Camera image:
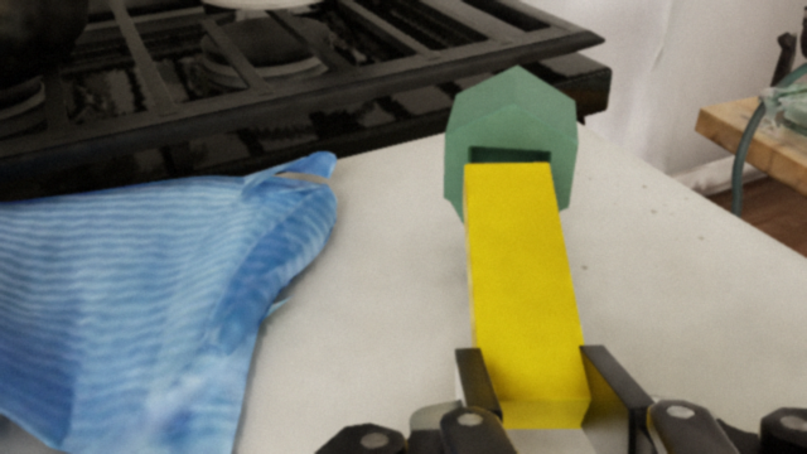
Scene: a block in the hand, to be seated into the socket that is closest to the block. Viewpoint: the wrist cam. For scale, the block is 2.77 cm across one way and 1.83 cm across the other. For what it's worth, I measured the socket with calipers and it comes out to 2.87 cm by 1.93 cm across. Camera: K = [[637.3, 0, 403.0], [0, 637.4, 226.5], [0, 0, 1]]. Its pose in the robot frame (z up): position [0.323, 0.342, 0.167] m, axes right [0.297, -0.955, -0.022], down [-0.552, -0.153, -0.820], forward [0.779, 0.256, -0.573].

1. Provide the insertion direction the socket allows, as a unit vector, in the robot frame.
[0.99, 0.12, 0.00]
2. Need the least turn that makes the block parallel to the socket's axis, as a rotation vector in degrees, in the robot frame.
[-2, 15, -9]
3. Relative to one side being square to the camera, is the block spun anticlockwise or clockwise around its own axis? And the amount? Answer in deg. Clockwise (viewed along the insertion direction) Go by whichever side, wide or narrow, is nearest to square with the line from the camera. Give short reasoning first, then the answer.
Across its leading end, its midline runs from (463, 182) to (545, 180)
Square to the camera, that would run from (463, 186) to (546, 175)
So it's rolled about 10° clockwise
Final answer: 10 deg clockwise
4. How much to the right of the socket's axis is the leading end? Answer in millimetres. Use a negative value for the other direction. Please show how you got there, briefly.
Leading end at (504, 181), socket at (507, 172)
Gap along the axis ≈ 12.3 mm
Pushed straight in, it lands at (506, 163)
Its miss has a component of 2.2 px to the left
Scale that way ≈ 2.85 px/mm
Offset = 2.2 / 2.85 = 0.8 mm
Final answer: -0.8
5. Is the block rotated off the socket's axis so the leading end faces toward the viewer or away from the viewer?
toward
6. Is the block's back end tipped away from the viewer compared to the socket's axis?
yes
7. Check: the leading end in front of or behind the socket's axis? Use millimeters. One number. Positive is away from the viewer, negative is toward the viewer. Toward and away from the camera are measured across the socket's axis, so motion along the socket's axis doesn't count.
-3.6
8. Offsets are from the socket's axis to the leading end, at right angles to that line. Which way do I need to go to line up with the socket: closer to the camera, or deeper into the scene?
Deeper into the scene.
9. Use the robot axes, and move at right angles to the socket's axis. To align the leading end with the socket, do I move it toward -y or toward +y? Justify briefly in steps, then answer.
Move to the right ≈ 0.8 mm, along [0.12, -0.99, -0.02]
Move away from the viewer ≈ 3.6 mm, along [0.00, 0.02, -1.00]
y: 0.8 × -0.99 + 3.6 × 0.02 = -0.7 mm
Final answer: -y
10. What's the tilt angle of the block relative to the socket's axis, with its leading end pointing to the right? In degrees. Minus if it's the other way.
-9
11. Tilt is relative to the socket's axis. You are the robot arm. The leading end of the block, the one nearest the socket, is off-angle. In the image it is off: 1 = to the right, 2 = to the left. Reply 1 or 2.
2
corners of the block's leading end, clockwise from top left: (464, 162), (549, 160), (542, 199), (462, 200)
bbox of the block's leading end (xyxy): [462, 160, 549, 200]
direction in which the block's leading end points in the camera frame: [0.01, -0.76, 0.65]
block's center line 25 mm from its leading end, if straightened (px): (500, 223)
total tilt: 17 deg
